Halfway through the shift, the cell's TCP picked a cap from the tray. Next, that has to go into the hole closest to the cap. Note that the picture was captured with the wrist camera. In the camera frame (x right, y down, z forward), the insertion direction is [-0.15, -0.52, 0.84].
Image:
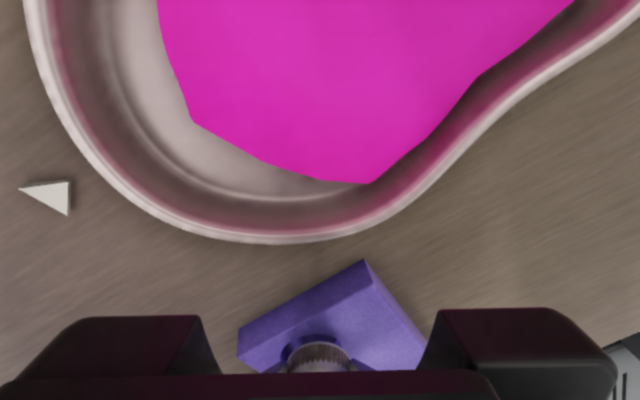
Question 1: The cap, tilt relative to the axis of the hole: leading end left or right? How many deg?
6° right
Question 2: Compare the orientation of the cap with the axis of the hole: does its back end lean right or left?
left
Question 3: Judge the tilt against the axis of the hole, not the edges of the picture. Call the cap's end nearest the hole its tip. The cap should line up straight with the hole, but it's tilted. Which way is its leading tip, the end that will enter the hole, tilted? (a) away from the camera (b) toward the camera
a
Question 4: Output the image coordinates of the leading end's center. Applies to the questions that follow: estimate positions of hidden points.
(318, 364)
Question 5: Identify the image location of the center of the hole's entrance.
(311, 354)
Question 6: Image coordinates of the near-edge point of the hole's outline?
(308, 334)
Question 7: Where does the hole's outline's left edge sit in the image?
(280, 359)
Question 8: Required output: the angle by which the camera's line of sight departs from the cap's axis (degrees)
50
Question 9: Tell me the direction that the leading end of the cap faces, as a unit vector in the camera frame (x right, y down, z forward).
[-0.04, -0.38, 0.93]
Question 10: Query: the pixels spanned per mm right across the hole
2.0
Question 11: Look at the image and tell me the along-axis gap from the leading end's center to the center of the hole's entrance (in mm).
6
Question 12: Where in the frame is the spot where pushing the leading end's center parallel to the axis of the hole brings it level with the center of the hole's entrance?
(316, 353)
